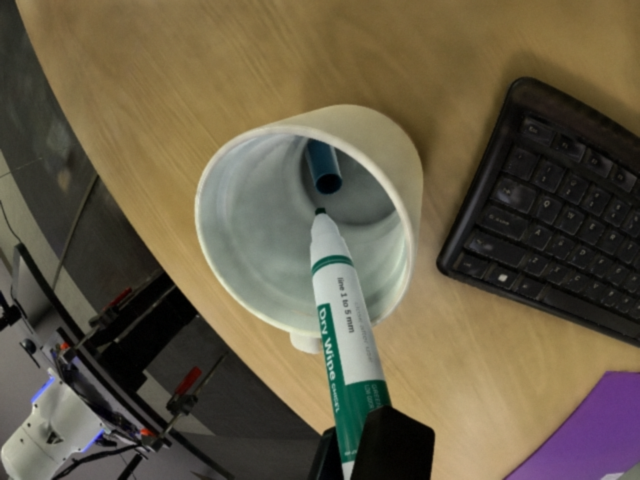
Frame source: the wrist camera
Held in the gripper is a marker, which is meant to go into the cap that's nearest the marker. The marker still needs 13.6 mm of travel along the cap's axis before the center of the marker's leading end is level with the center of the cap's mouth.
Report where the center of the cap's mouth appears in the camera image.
(328, 184)

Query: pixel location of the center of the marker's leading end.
(321, 208)

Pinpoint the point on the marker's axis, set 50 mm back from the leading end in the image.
(340, 294)

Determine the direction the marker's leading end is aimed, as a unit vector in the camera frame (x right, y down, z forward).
[-0.14, -0.73, 0.67]

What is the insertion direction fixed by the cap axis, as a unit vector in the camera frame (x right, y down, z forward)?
[-0.14, -0.72, 0.68]

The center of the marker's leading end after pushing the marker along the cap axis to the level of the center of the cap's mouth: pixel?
(317, 191)

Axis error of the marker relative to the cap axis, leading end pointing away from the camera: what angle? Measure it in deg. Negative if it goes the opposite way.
0

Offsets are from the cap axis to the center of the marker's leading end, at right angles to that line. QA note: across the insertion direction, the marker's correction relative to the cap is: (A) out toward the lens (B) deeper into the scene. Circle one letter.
A

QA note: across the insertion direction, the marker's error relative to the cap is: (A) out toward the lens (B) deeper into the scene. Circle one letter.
B
